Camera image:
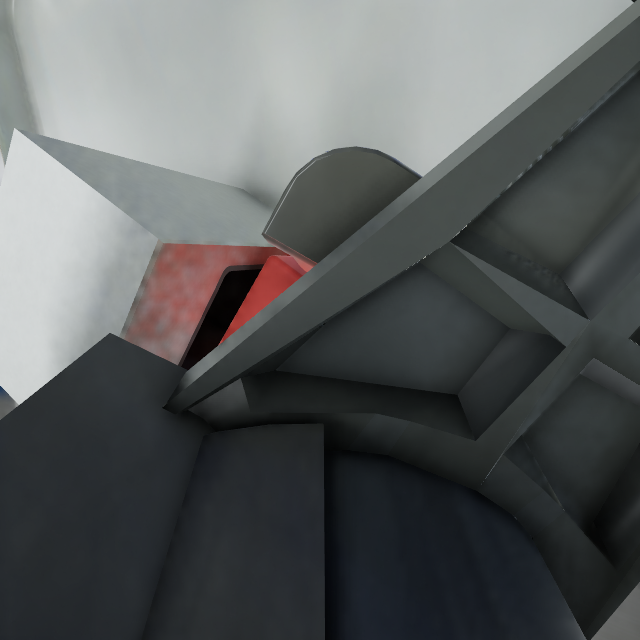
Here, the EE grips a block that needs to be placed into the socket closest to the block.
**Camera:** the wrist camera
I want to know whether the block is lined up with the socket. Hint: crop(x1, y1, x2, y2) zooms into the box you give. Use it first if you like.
crop(110, 190, 360, 440)
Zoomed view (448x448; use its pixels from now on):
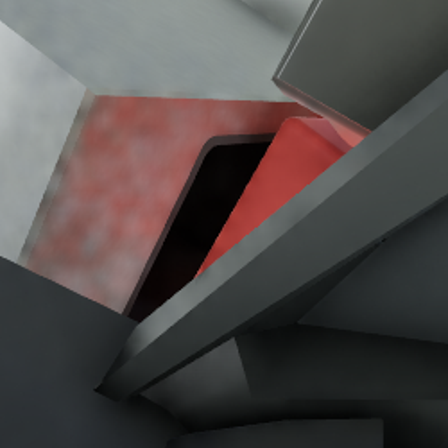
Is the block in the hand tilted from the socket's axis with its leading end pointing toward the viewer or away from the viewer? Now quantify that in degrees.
2° toward
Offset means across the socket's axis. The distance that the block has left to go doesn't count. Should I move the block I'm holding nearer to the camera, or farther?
I should move it nearer.
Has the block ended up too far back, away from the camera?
Yes
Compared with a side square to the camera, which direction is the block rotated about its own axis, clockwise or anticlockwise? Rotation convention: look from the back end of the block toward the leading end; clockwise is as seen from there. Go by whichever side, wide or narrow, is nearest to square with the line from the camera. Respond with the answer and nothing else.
anticlockwise
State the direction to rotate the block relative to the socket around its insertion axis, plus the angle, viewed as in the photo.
counterclockwise, 2°
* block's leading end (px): [285, 198]
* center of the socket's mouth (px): [232, 228]
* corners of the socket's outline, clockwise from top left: [210, 145], [329, 137], [248, 285], [117, 337]
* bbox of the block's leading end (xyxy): [180, 112, 372, 295]
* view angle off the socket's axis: 67°
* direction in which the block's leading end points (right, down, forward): [-0.78, -0.59, 0.21]
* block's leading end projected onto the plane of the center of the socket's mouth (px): [273, 189]
